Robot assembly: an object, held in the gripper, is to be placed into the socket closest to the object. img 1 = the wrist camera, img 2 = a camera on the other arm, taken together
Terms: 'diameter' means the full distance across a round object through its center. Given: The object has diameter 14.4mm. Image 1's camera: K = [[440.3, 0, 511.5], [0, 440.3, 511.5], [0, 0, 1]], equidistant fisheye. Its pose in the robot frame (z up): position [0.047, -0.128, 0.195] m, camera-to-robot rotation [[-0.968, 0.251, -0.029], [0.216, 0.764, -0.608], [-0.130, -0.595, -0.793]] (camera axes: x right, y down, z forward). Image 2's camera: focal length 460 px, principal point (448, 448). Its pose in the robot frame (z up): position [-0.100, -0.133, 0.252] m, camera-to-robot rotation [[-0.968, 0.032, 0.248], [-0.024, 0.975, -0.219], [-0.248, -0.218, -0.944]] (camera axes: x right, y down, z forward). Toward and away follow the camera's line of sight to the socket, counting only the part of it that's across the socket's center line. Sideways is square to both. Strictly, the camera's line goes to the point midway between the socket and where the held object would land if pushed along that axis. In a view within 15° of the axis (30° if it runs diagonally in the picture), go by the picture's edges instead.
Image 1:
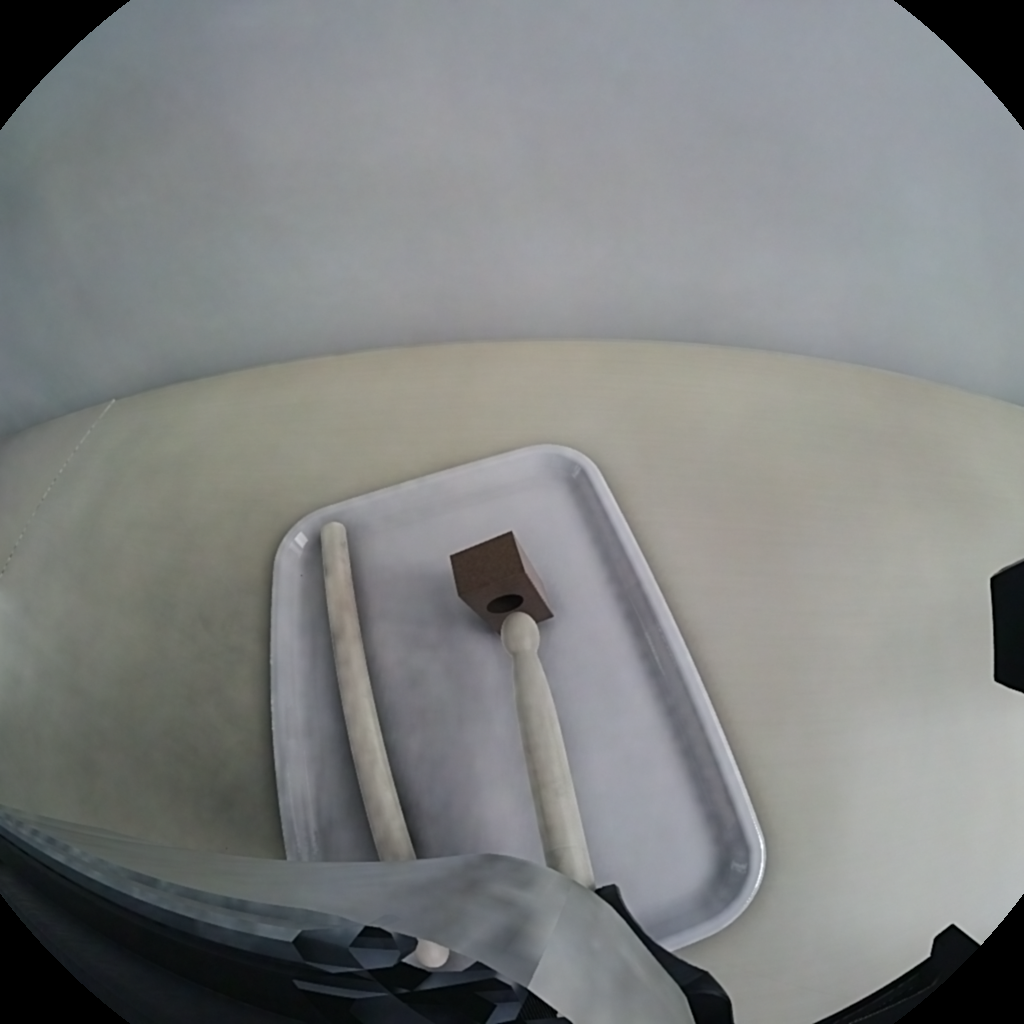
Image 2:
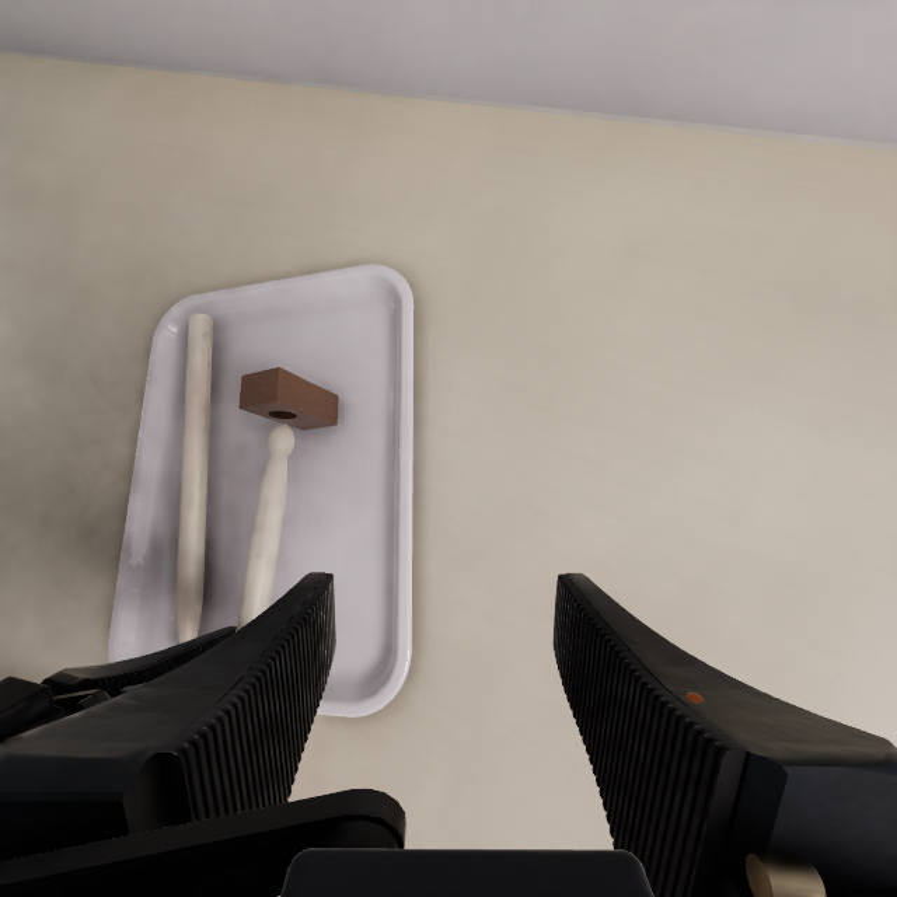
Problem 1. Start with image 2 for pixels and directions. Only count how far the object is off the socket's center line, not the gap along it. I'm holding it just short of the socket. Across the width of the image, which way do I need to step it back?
To the left.

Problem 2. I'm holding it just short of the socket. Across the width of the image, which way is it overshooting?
To the right.

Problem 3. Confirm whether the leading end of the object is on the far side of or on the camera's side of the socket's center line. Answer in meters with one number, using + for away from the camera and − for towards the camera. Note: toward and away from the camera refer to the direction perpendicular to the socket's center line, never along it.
-0.0042

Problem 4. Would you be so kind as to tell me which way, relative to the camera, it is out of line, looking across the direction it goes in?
Toward the camera

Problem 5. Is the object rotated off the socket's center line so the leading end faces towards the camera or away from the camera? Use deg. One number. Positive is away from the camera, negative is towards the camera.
-1.9

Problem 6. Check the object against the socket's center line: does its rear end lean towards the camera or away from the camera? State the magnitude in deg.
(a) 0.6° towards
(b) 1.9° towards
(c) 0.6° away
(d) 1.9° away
d

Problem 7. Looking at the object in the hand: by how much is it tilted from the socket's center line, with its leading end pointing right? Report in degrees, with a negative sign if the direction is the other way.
4.2

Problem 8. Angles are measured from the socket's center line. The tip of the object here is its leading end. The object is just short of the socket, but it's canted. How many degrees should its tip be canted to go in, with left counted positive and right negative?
+4.2°
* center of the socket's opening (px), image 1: (505, 604)
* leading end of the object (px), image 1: (515, 613)
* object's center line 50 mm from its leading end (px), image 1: (541, 738)
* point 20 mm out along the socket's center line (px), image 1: (517, 648)
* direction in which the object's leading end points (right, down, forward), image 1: [-0.17, -0.76, 0.62]
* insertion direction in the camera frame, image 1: [-0.25, -0.75, 0.61]
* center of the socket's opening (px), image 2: (282, 415)
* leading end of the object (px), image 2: (283, 424)
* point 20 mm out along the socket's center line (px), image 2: (280, 449)
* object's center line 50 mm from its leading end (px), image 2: (269, 515)
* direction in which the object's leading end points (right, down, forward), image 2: [0.07, -0.97, 0.22]
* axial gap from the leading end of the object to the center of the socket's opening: 0.0066 m
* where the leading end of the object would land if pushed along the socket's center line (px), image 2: (284, 413)
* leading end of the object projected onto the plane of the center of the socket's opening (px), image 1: (511, 598)
